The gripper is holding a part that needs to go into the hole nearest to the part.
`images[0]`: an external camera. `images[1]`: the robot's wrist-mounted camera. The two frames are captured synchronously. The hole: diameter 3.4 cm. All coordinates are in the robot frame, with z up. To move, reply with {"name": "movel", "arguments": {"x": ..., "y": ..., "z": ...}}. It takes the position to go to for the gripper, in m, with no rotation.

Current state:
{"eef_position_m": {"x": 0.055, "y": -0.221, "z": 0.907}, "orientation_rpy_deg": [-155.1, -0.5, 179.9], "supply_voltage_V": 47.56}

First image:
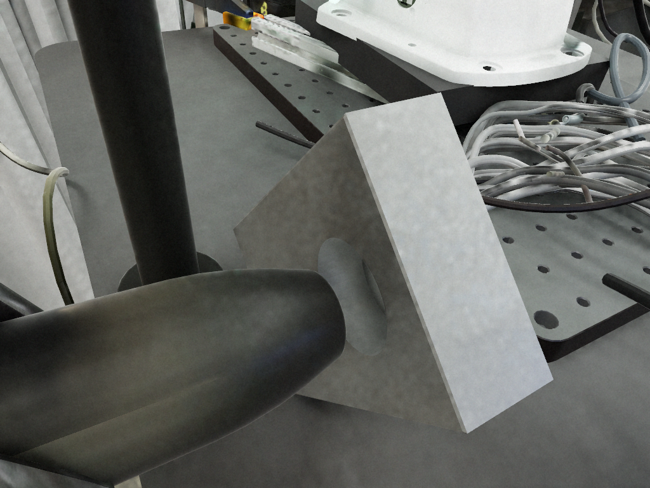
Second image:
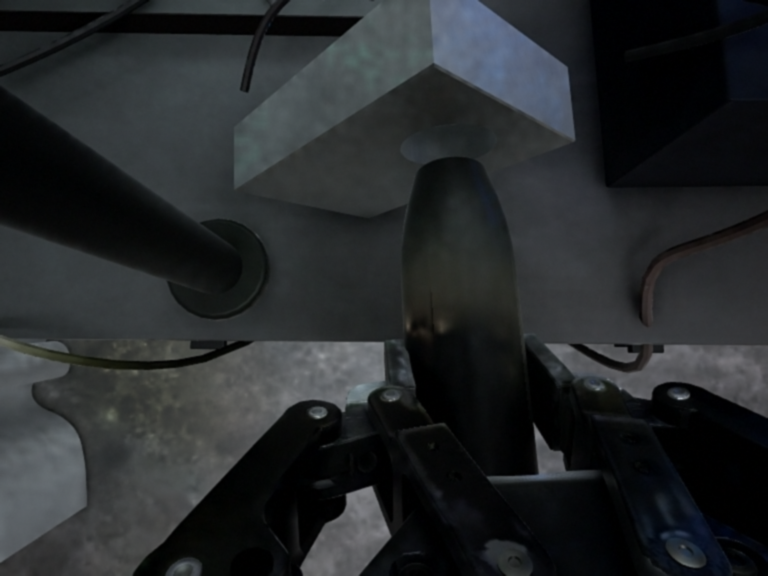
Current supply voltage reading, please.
47.56 V
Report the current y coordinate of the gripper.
-0.221 m
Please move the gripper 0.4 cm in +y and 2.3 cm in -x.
{"name": "movel", "arguments": {"x": 0.032, "y": -0.217, "z": 0.907}}
